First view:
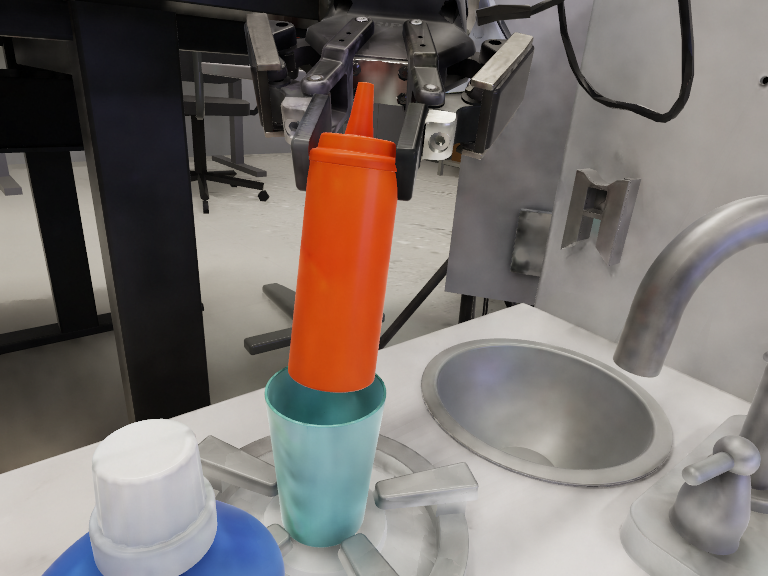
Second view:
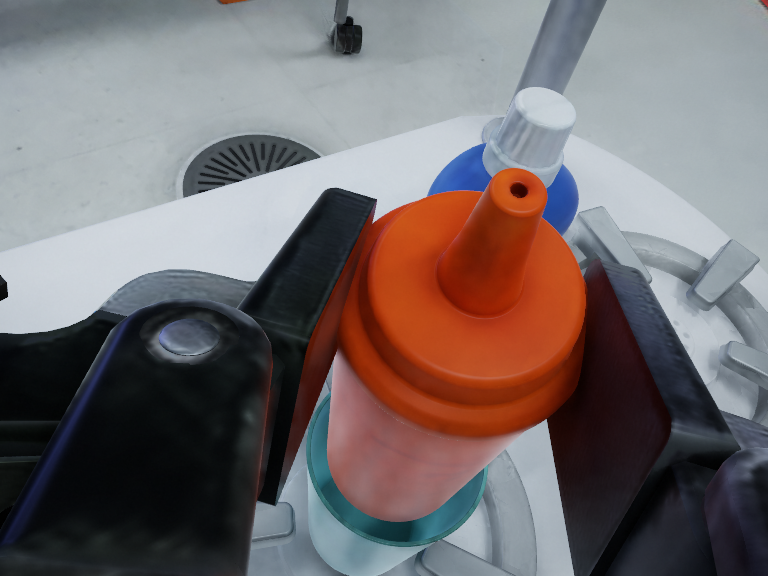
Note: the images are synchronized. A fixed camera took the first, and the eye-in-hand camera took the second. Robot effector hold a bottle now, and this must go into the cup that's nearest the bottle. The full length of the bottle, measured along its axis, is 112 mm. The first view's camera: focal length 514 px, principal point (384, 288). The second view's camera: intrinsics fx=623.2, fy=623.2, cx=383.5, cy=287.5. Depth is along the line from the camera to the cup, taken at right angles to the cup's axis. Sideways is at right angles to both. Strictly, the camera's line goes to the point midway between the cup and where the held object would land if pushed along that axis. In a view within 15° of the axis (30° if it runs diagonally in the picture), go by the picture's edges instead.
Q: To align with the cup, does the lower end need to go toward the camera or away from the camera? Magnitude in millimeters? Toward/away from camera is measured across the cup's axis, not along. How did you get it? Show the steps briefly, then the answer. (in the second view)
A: The second view: lower end at (395, 449), cup at (399, 449)
The first view: lower end at (331, 374), cup at (326, 389)
Let g be the gap along the axis, d the offset away from the second view's camera, and s the offset to the right in the second view
s ≈ -0.7 mm
In the second view it looks -0.4 mm out along the axis: 0.41 g + 0.91 d = -0.4
In the first view it looks 5.8 mm out along the axis: 0.83 g - 0.5 d + 0.24 s = 5.8
Solving: g = 5.4 mm, d = -2.9 mm
=> 2.9 mm away
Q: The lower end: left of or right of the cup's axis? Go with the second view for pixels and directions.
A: Left
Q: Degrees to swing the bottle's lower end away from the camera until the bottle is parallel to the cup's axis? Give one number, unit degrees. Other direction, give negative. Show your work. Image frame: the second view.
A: Lower end at (395, 449)
50 mm back along its center line: (425, 388)
If it were straight, that would be at (445, 351)
The difference has a component of 39.1 px toward the camera
At about 4.56 px/mm, that's 39.1 / 4.56 = 8.6 mm
Its back end leans asin(8.6 / 50) = 10° that way, so its lower end points away from the camera
=> -10
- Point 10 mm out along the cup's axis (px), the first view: (327, 367)
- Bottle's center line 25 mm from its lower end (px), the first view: (338, 315)
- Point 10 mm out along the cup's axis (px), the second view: (406, 434)
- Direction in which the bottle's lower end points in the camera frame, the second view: [-0.09, 0.45, 0.89]
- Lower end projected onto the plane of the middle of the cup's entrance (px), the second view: (392, 457)
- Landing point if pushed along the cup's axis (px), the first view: (331, 385)
